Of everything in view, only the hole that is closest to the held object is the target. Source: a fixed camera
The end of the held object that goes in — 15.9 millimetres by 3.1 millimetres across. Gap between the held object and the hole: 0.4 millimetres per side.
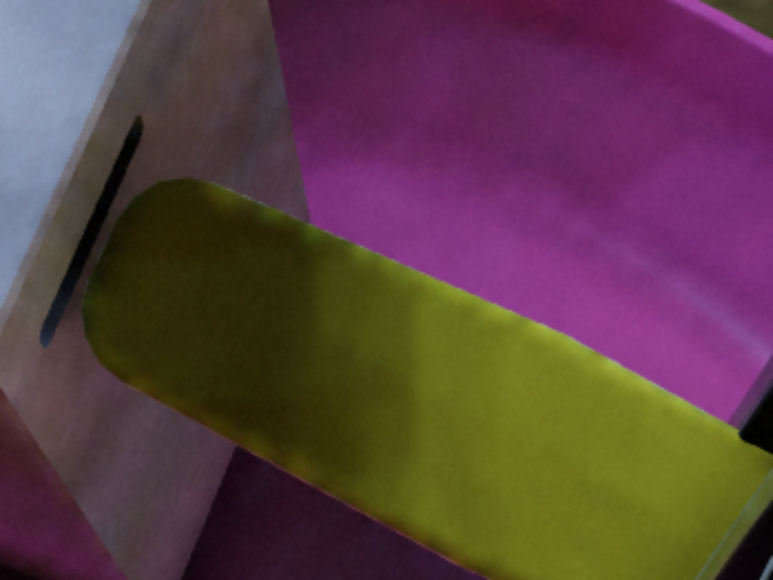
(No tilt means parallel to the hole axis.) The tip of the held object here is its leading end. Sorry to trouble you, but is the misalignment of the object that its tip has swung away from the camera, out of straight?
No

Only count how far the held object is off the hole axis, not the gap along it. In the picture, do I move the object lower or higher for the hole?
Move it higher in the picture.

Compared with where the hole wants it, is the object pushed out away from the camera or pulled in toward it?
Pushed out

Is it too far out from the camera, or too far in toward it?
Too far out from the camera, 1.5 mm.

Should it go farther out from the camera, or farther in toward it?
Farther in toward the camera, 1.5 mm.

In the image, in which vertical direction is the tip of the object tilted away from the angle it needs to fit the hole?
Up
